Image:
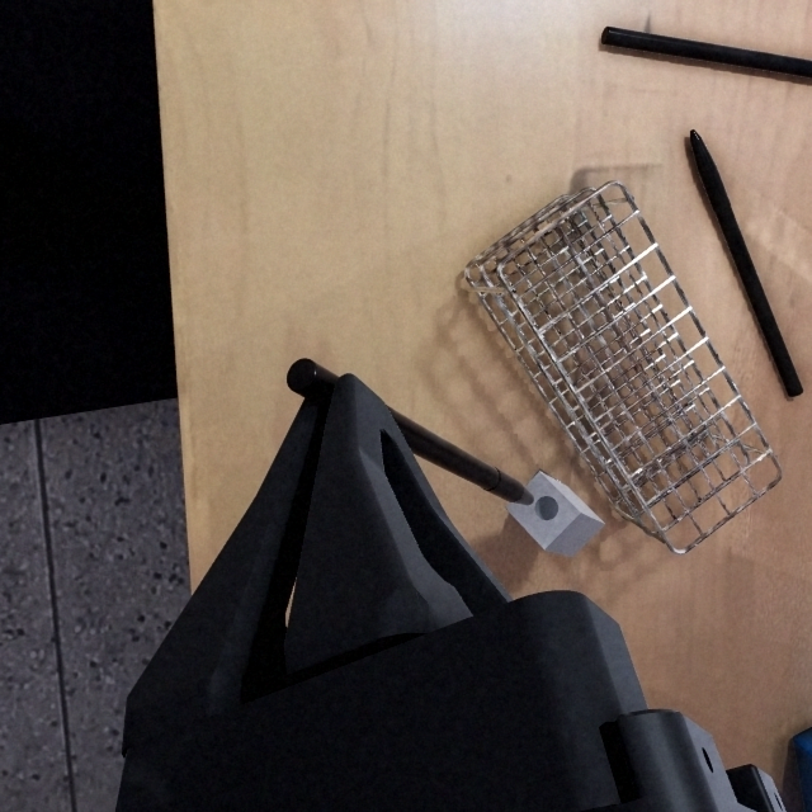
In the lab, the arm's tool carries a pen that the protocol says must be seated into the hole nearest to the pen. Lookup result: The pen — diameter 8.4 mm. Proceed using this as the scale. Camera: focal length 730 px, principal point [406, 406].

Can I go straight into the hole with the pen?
No. Swing the pen's rear end 2° toward the bottom of the picture and 3° toward the viewer, pivoting on its leading end. Then slide it straight in.

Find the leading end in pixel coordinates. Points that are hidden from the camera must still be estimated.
[531, 501]

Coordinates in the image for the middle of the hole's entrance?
[546, 508]

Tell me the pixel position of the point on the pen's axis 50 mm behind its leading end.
[478, 471]

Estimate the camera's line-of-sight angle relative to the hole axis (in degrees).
18°

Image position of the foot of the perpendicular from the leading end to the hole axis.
[530, 501]

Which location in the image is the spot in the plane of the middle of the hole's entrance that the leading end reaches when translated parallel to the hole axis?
[547, 507]

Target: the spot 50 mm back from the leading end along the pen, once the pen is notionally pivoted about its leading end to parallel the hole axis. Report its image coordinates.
[483, 480]

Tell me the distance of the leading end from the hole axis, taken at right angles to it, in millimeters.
0.5 mm

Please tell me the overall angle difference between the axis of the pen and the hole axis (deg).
4°
